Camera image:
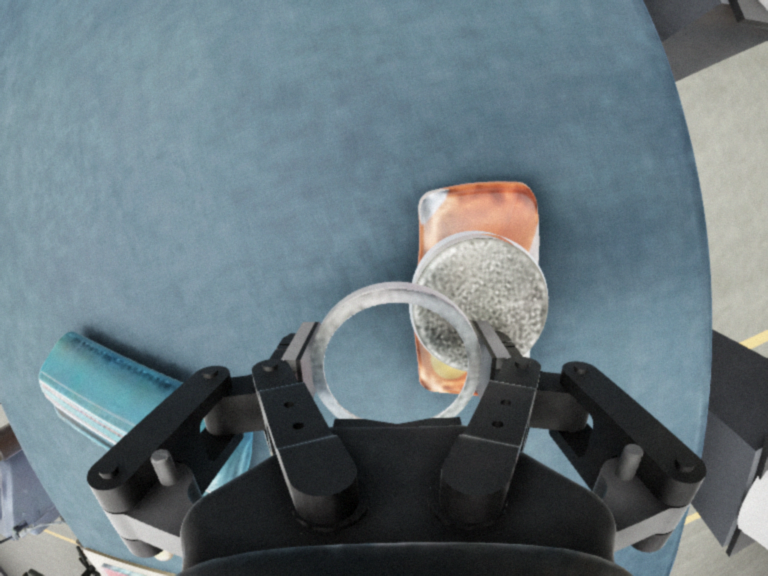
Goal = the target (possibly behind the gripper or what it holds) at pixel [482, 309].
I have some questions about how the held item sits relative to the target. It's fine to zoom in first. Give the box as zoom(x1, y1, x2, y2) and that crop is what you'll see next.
zoom(170, 140, 600, 570)
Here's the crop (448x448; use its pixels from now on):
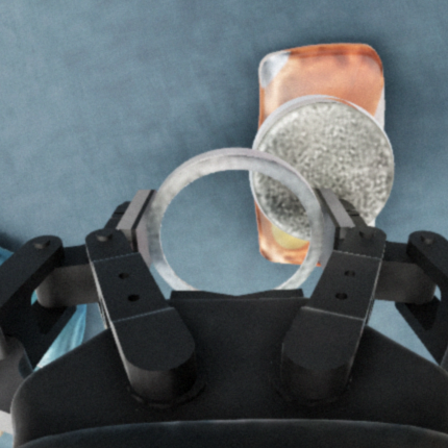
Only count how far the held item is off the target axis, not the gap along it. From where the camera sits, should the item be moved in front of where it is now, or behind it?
in front
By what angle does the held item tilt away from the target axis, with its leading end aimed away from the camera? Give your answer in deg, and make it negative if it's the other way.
-6
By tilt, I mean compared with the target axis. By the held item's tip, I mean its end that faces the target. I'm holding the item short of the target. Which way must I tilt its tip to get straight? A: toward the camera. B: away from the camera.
B
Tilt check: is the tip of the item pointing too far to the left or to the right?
left
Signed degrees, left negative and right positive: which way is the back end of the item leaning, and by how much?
+5°
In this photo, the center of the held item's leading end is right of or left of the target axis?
left
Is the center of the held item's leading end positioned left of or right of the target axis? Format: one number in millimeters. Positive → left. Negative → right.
35.0
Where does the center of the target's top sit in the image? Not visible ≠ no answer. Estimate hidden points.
(325, 176)
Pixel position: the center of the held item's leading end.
(235, 230)
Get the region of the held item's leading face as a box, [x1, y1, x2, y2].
[149, 147, 320, 298]
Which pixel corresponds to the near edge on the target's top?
(319, 103)
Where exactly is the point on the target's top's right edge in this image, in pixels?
(394, 168)
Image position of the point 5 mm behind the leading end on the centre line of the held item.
(235, 237)
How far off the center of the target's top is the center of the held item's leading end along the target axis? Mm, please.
13.6 mm
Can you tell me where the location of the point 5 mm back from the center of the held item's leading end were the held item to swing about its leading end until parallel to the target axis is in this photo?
(234, 236)
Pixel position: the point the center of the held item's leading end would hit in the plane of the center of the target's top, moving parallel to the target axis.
(238, 217)
